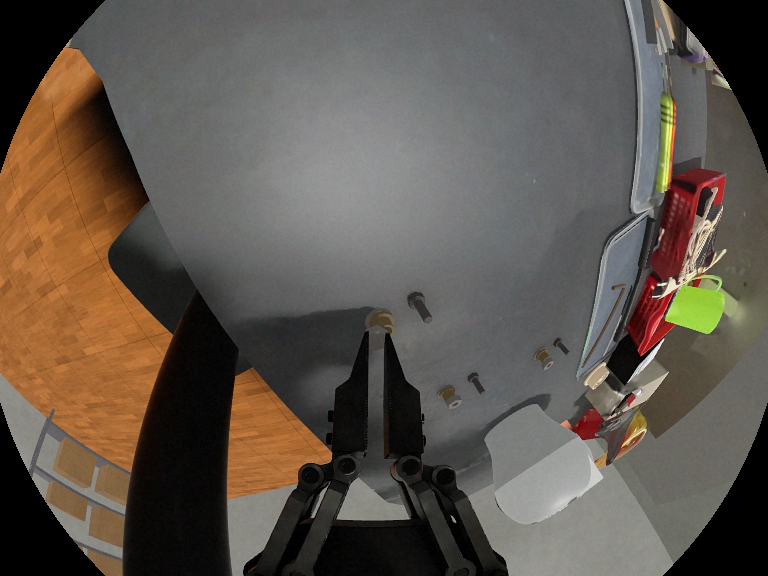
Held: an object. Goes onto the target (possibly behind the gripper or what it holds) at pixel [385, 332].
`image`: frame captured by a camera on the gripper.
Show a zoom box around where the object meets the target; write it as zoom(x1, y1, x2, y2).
zoom(320, 290, 420, 390)
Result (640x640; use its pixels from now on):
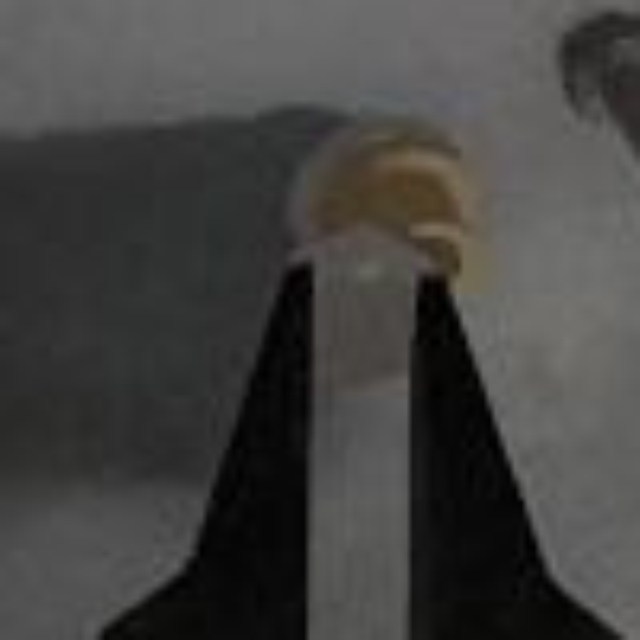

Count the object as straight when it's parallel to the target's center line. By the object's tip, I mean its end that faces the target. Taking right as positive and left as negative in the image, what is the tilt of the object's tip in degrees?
11°

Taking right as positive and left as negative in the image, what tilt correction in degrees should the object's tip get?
-11°

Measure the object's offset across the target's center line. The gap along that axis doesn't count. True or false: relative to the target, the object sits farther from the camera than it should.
False
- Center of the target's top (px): [420, 268]
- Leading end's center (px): [360, 288]
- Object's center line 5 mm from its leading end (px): [362, 328]
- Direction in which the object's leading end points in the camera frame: [-0.04, -0.48, 0.88]
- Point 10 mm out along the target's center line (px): [455, 352]
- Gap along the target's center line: 2.9 mm
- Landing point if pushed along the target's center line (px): [351, 264]
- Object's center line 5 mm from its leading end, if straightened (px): [376, 330]
